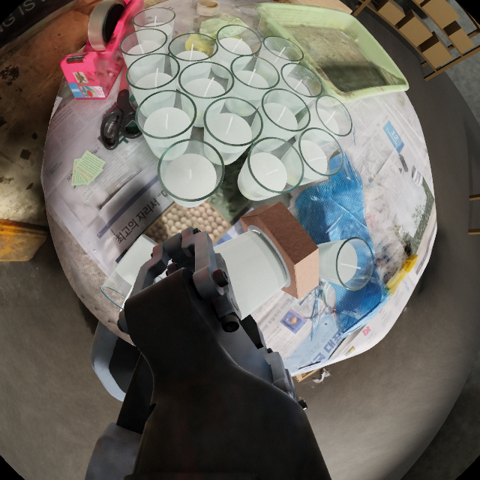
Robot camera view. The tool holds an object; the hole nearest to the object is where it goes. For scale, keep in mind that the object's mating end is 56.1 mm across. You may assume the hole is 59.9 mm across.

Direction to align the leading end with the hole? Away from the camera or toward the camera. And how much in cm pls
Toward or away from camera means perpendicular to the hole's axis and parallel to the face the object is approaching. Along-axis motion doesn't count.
Unclear from this view: probably between 2.30 cm away and 3.80 cm away. A closer look or another angle would help.
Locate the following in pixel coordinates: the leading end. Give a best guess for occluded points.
(268,257)
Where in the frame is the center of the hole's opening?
(267,257)
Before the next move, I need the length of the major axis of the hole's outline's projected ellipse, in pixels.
62 px
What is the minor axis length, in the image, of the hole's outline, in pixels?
18 px
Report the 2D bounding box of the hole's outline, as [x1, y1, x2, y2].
[250, 229, 286, 282]
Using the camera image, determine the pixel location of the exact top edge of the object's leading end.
(251,230)
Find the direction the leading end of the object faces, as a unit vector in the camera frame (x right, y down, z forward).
[0.84, -0.50, 0.21]
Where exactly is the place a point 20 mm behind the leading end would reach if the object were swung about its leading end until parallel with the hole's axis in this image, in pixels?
(248,270)
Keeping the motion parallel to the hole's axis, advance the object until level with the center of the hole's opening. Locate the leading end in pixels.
(277,251)
